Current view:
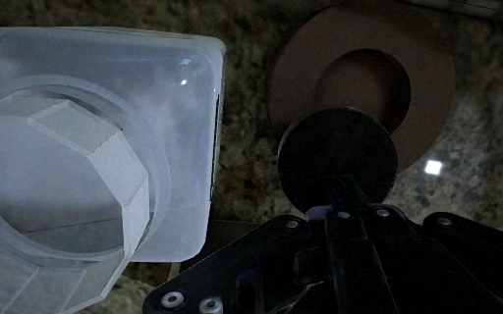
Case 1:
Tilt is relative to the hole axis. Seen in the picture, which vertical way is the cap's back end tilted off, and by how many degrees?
Up, 6°

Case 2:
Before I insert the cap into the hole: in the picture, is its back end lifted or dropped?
Lifted

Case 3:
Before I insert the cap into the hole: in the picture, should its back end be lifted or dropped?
Dropped

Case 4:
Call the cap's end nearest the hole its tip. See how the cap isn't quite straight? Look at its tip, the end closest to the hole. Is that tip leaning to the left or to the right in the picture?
Right

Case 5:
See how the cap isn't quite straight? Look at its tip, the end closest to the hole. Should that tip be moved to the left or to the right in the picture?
Left

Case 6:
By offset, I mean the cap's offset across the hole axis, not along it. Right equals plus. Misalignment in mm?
-21.5 mm

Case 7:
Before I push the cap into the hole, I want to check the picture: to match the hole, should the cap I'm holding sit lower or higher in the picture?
higher

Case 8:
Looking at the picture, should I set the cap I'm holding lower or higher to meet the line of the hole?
higher
